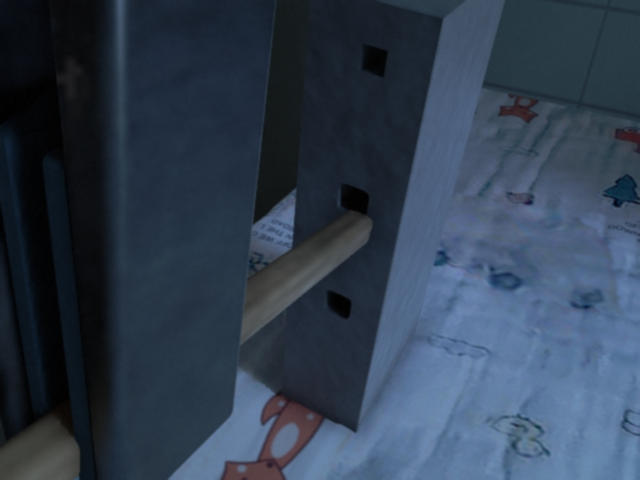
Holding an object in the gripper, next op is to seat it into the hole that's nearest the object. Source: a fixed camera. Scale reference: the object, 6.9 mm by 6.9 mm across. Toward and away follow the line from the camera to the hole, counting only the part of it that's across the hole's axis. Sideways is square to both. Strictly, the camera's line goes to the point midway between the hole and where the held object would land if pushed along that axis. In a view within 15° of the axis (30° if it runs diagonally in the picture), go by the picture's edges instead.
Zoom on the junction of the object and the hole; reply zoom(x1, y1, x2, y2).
zoom(250, 130, 440, 320)
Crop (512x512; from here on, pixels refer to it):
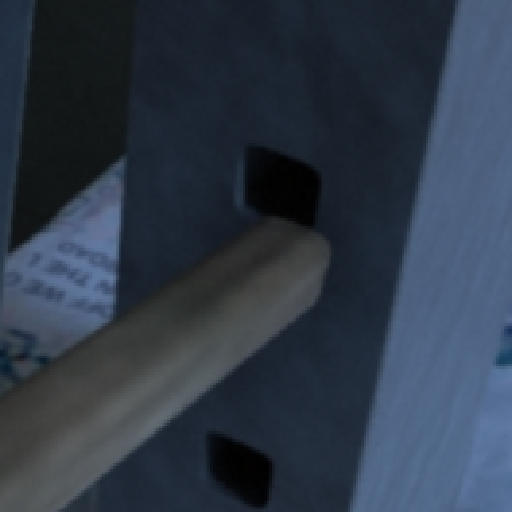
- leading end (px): (298, 253)
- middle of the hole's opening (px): (276, 191)
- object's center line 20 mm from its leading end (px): (190, 334)
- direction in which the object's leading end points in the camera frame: [0.47, -0.33, 0.82]
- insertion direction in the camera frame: [0.48, -0.52, 0.70]
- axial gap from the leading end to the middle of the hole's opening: 4.6 mm
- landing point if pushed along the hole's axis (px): (321, 226)
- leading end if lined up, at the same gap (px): (253, 216)
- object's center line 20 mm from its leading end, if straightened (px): (186, 384)

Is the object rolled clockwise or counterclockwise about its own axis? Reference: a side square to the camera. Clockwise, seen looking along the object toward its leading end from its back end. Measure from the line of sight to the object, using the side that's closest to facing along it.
counterclockwise

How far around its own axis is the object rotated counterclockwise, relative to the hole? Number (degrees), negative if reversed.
-2

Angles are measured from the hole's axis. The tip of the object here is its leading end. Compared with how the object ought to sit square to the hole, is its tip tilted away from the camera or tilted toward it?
Away from the camera

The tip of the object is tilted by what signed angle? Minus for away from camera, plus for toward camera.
-11°
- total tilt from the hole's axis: 13°
